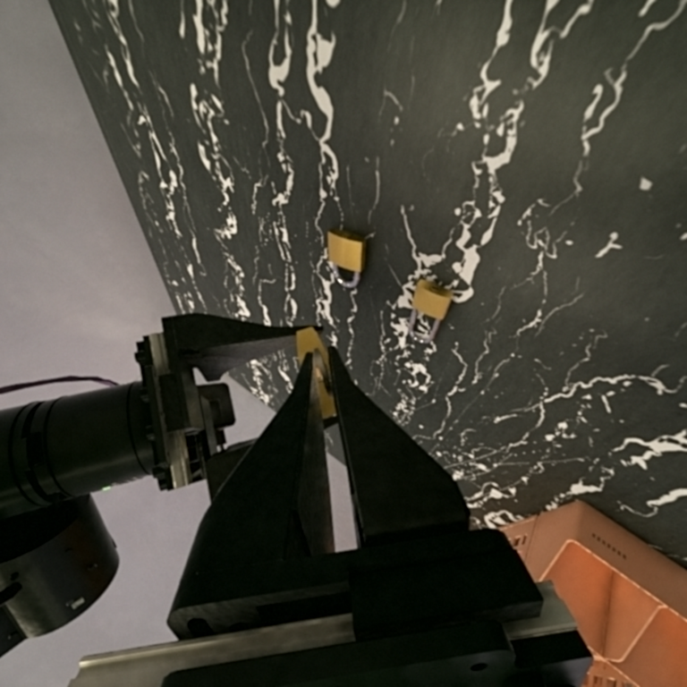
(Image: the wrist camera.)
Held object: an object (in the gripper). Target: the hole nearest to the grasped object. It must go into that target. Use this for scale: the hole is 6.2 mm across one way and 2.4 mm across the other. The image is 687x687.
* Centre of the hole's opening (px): (316, 371)
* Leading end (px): (328, 378)
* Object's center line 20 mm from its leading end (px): (326, 375)
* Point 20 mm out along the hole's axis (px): (309, 366)
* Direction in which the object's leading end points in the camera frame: [0.01, 0.16, 0.99]
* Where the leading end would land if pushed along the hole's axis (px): (331, 379)
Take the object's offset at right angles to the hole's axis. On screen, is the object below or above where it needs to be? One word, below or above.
below
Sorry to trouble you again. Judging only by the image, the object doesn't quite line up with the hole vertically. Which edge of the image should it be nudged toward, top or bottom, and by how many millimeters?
Top, 4.5 mm
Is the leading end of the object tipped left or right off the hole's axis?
Left
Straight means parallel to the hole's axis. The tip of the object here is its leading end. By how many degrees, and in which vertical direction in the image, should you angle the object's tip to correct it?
2° down
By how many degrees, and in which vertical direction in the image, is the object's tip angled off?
2° up
